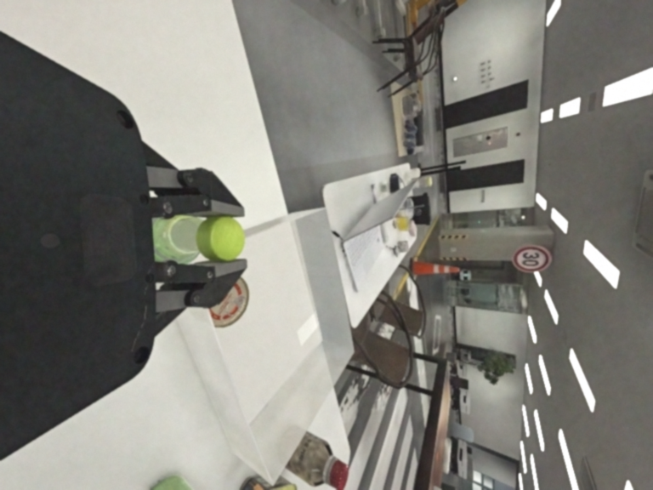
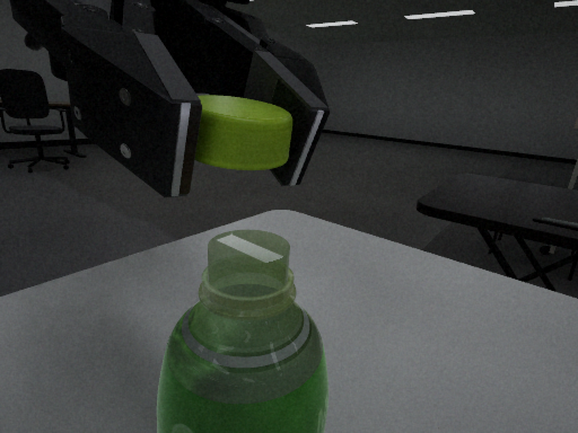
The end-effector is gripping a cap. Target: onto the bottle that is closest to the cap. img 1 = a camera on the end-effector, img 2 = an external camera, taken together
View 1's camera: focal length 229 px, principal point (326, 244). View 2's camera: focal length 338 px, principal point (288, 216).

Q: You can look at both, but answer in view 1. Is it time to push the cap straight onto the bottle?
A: Not yet. Tilt the cap's back end 10° nearer to the camera, pivoting on its leading end. Shift the cap 0.42 cm toward the top of the picture and 0.21 cm further from the camera. Then slide it straight on.
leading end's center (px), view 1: (216, 239)
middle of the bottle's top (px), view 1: (196, 234)
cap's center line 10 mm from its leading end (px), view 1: (227, 238)
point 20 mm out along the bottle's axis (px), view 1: (210, 233)
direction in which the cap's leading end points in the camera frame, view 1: [-0.91, 0.02, 0.40]
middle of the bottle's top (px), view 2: (249, 244)
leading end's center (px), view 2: (235, 150)
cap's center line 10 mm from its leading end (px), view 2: (238, 114)
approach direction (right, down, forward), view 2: [-0.07, 0.94, 0.33]
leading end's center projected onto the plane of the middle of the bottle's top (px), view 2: (234, 245)
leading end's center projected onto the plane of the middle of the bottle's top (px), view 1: (194, 240)
